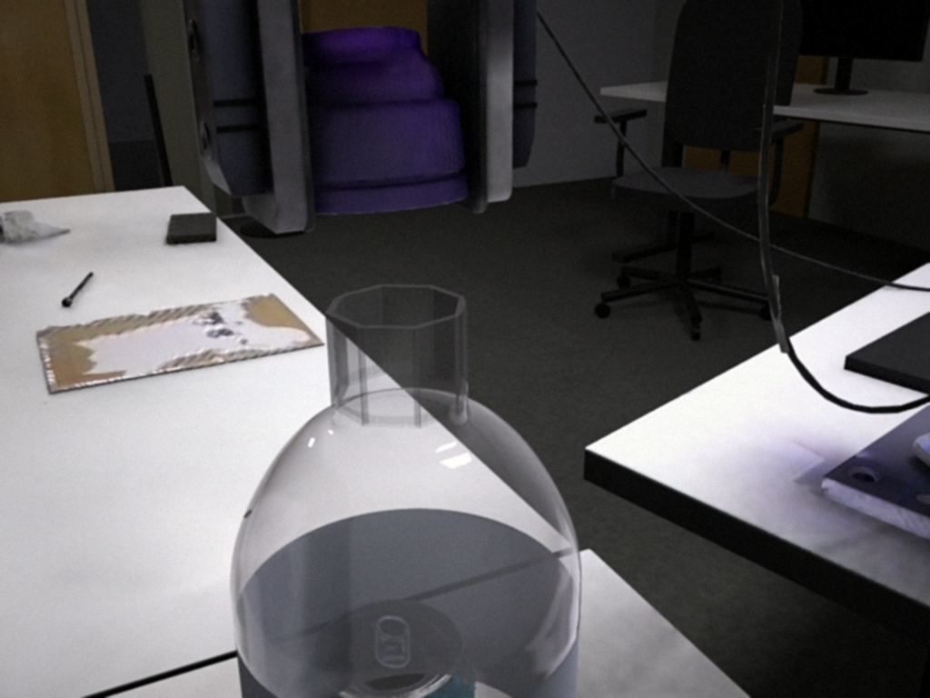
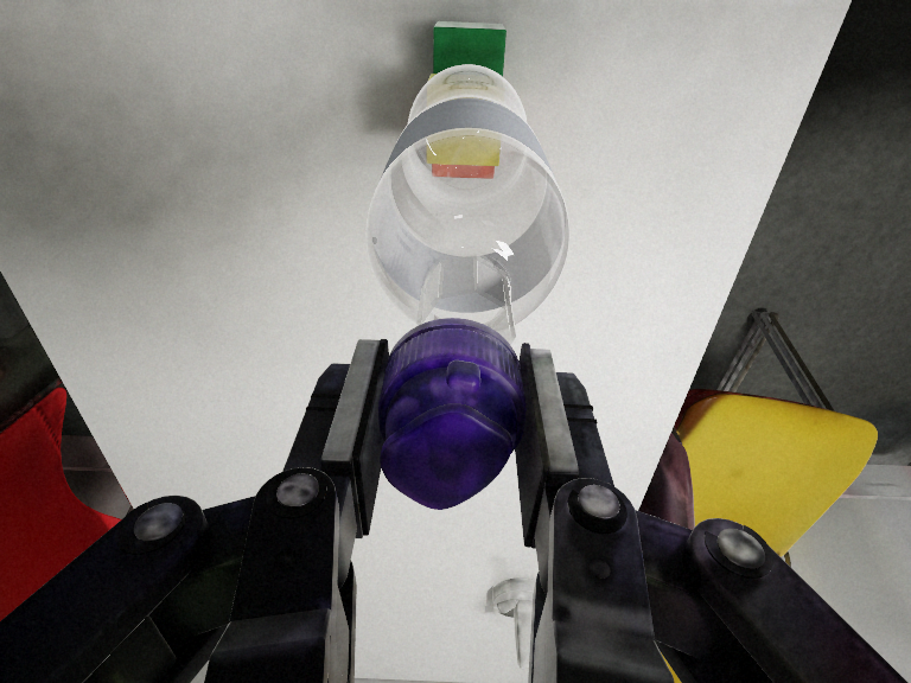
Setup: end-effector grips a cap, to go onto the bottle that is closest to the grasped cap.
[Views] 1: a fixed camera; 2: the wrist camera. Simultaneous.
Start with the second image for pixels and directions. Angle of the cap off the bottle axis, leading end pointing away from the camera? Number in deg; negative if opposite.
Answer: 8
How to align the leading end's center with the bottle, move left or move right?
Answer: right
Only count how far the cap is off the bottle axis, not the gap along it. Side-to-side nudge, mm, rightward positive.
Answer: 3.1 mm
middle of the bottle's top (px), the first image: (396, 304)
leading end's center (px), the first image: (377, 203)
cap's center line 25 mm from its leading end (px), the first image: (363, 54)
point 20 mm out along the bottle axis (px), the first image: (392, 197)
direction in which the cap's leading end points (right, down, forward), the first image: [0.07, 0.96, 0.26]
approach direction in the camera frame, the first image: [0.01, 0.93, 0.37]
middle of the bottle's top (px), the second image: (466, 331)
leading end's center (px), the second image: (453, 379)
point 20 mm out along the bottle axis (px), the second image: (466, 380)
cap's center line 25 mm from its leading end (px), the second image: (449, 450)
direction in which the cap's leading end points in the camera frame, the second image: [0.02, -0.48, 0.88]
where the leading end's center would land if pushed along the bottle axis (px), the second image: (454, 331)
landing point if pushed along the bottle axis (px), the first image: (381, 307)
